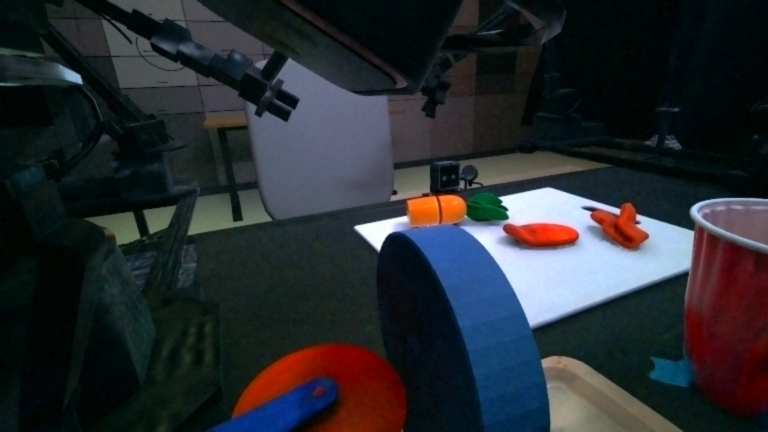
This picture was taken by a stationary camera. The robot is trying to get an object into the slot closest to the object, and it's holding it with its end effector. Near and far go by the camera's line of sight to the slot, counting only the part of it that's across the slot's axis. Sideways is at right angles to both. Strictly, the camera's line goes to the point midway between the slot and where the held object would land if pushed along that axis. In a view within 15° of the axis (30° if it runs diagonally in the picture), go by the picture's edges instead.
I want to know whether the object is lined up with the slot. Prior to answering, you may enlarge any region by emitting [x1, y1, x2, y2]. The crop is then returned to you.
[270, 182, 520, 432]
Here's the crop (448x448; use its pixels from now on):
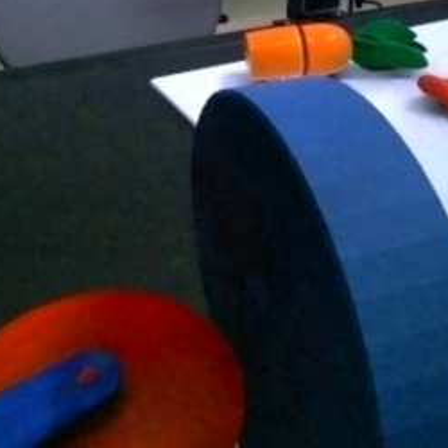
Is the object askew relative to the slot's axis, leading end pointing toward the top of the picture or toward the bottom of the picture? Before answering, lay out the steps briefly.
Leading end at (226, 342)
30 mm back along its center line: (91, 399)
If it were straight, that would be at (86, 382)
The difference has a component of 17.3 px toward the bottom of the picture
At about 5.55 px/mm, that's 17.3 / 5.55 = 3.1 mm
Its rear end leans asin(3.1 / 30) = 6° that way, so its leading end points toward the top of the picture
So: up
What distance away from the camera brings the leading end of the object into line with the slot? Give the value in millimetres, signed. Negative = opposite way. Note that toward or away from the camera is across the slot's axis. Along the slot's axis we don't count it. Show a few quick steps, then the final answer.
Leading end at (226, 342), slot at (256, 310)
Gap along the axis ≈ 3.2 mm
Pushed straight in, it lands at (240, 338)
Its miss has a component of 22.7 px further from the camera
Scale that way ≈ 1.31 px/mm
Offset = 22.7 / 1.31 = 17.3 mm
So: -17.3
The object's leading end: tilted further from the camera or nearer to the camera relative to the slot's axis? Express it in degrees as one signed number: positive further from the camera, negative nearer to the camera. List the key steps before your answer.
If it were straight, the object would be seen about 77° from end-on
It's seen about 72° from end-on
Its rear end leans 77 - 72 = 5° nearer to the camera, so its leading end points further from the camera
So: +5
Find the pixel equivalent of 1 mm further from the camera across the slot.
1.5
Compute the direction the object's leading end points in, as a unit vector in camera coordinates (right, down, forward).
[0.90, -0.20, 0.39]
